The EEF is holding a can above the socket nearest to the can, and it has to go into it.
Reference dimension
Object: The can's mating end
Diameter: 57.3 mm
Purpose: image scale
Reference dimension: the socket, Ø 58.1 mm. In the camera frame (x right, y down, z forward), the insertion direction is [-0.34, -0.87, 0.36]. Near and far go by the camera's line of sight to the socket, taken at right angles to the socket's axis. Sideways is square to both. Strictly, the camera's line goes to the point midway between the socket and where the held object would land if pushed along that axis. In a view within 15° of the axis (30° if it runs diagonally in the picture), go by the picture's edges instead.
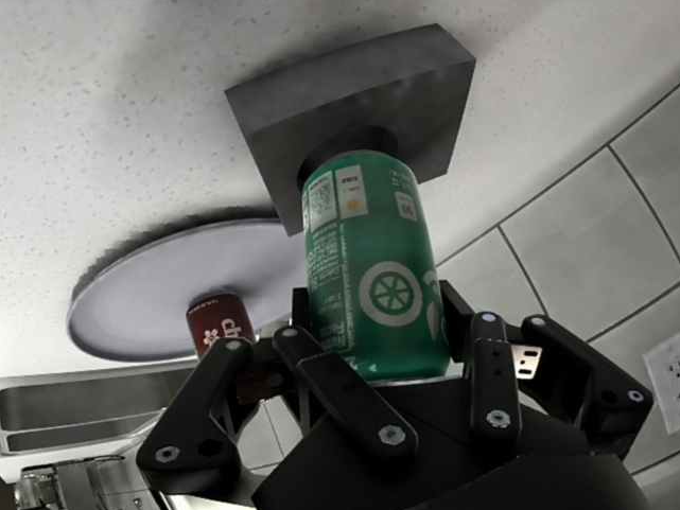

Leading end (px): (357, 179)
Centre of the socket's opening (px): (349, 166)
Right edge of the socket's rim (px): (397, 139)
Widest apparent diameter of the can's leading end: 92 px
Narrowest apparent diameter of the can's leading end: 56 px
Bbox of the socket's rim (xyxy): [296, 125, 398, 201]
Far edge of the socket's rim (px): (362, 190)
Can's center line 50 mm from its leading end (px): (370, 269)
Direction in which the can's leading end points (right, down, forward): [-0.03, -0.93, 0.37]
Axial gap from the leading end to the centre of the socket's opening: 10 mm
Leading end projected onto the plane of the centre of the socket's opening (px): (349, 165)
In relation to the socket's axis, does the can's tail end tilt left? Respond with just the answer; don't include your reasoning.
Yes
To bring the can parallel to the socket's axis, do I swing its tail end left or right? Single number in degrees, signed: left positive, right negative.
-17
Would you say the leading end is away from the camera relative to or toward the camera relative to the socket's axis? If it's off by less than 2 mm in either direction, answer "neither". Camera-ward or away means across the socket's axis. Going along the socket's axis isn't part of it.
neither
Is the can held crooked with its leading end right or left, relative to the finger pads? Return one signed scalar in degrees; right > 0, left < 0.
1
